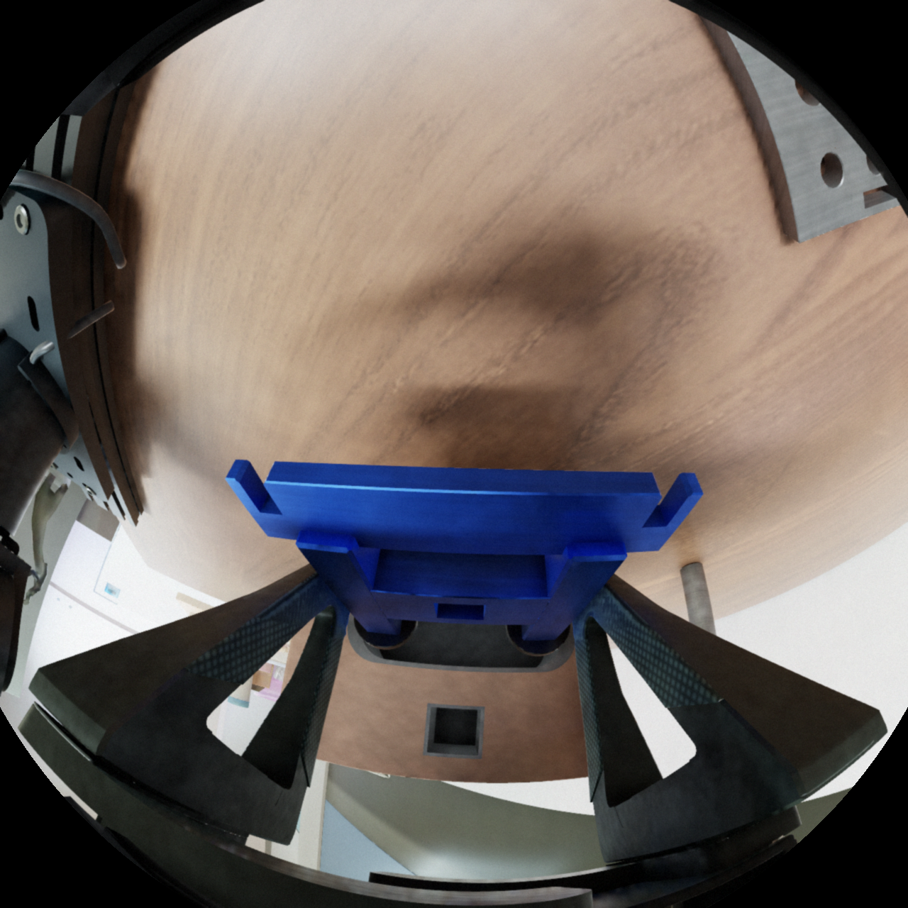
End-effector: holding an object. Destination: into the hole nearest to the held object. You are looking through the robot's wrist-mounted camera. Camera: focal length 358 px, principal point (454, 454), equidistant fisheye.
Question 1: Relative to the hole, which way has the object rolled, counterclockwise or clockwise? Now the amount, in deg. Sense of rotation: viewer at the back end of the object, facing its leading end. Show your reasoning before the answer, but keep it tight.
Across its leading end, its midline runs from (357, 616) to (567, 625)
Matched to the hole, that would run from (357, 615) to (567, 626)
So it's rolled about 1° counterclockwise
Final answer: Counterclockwise, 1°
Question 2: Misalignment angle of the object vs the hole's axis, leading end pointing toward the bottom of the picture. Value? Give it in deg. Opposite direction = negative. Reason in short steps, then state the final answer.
Leading end at (461, 625)
50 mm back along its center line: (460, 564)
If it were straight, that would be at (460, 578)
The difference has a component of 13.6 px toward the top of the picture
At about 4.22 px/mm, that's 13.6 / 4.22 = 3.2 mm
Its back end leans asin(3.2 / 50) = 4° that way, so its leading end points toward the bottom of the picture
Final answer: 4
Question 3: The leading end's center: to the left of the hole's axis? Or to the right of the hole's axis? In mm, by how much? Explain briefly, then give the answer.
Leading end at (461, 625), hole at (461, 634)
Gap along the axis ≈ 13.7 mm
Pushed straight in, it lands at (461, 632)
Its miss has a component of 0.7 px right
Scale that way ≈ 2.66 px/mm
Offset = 0.7 / 2.66 = 0.3 mm
Final answer: Right, 0.3 mm
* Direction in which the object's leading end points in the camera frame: [0.02, 0.68, 0.73]
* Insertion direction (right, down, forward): [0.02, 0.64, 0.77]
